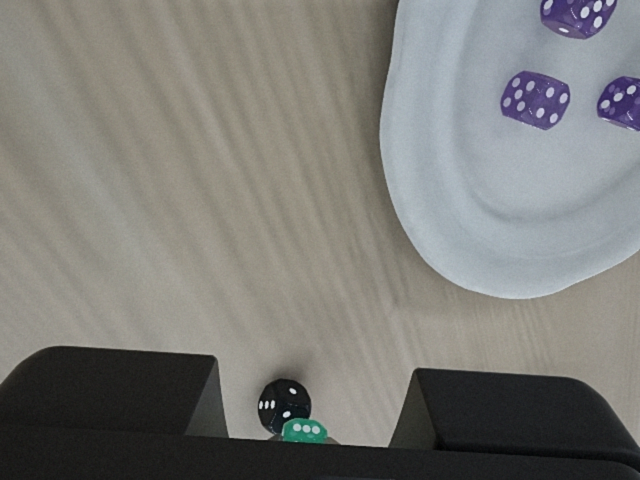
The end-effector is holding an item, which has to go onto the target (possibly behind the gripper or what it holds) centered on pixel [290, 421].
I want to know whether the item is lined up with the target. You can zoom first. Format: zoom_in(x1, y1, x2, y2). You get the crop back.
zoom_in(250, 370, 360, 480)
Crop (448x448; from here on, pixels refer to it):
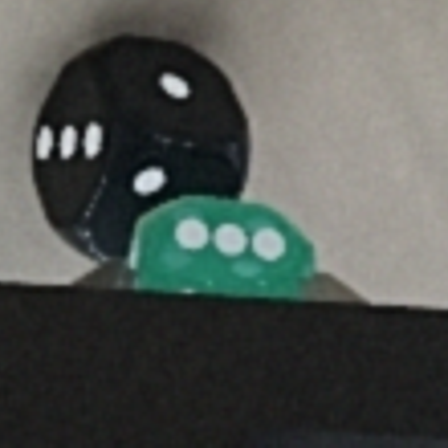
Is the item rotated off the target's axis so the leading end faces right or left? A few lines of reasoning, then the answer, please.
Leading end at (217, 241)
10 mm back along its center line: (210, 360)
If it were straight, that would be at (260, 342)
The difference has a component of 53.5 px left
At about 13.35 px/mm, that's 53.5 / 13.35 = 4.0 mm
Its back end leans asin(4.0 / 10) = 24° that way, so its leading end points right
Answer: Right
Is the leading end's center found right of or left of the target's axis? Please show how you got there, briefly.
Leading end at (217, 241), target at (165, 211)
Gap along the axis ≈ 4.4 mm
Pushed straight on, it lands at (200, 200)
Its miss has a component of 36.5 px right
Scale that way ≈ 12.38 px/mm
Offset = 36.5 / 12.38 = 2.9 mm
Answer: Right
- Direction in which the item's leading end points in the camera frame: [0.03, -0.59, 0.81]
